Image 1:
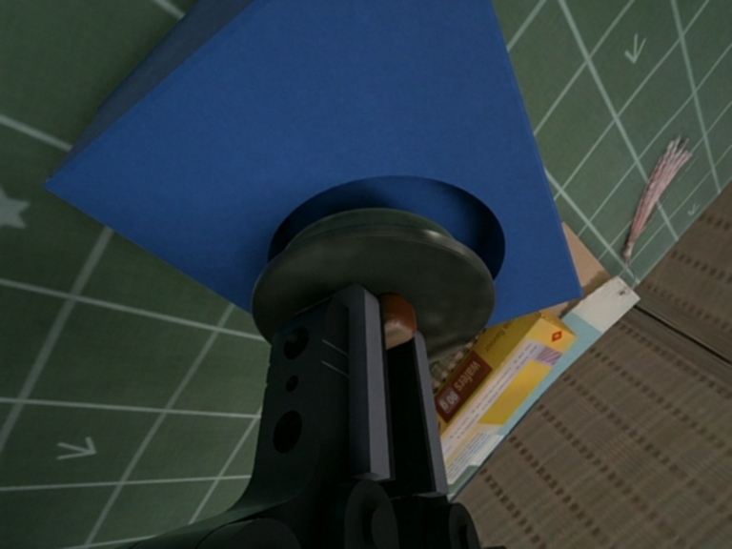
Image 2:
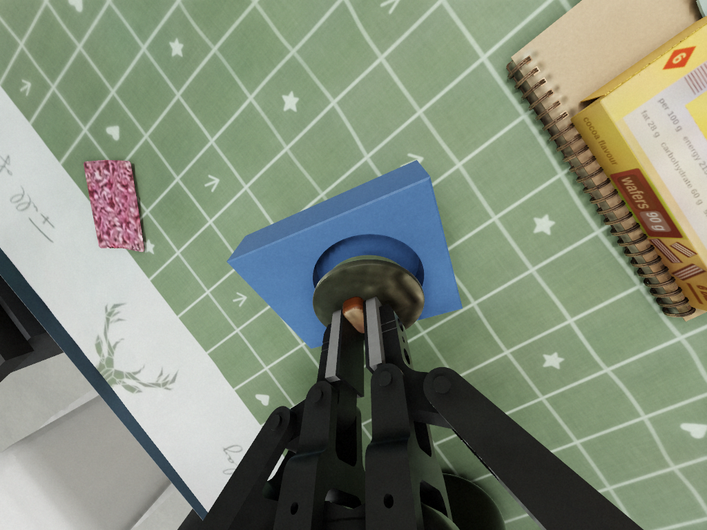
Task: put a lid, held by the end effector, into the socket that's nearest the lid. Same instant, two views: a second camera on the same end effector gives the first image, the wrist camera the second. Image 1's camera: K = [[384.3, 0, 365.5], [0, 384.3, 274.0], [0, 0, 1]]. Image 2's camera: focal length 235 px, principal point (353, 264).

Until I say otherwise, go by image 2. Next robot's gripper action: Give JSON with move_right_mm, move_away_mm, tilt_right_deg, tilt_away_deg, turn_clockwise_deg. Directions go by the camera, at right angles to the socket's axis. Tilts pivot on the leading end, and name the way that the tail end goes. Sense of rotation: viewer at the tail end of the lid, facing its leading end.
{"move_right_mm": 0.7, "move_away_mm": -4.1, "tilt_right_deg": 0, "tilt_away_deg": 0, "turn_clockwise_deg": 0}
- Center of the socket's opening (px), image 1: (386, 271)
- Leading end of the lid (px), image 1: (371, 276)
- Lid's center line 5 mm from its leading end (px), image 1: (372, 291)
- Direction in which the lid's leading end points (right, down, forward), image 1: [-0.04, -0.77, 0.64]
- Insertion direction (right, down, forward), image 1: [-0.04, -0.77, 0.63]
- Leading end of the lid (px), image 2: (367, 289)
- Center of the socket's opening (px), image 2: (368, 282)
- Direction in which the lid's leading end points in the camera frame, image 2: [0.02, -0.61, 0.79]
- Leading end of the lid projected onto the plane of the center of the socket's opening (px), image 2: (367, 287)
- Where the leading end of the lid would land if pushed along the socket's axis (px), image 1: (371, 272)
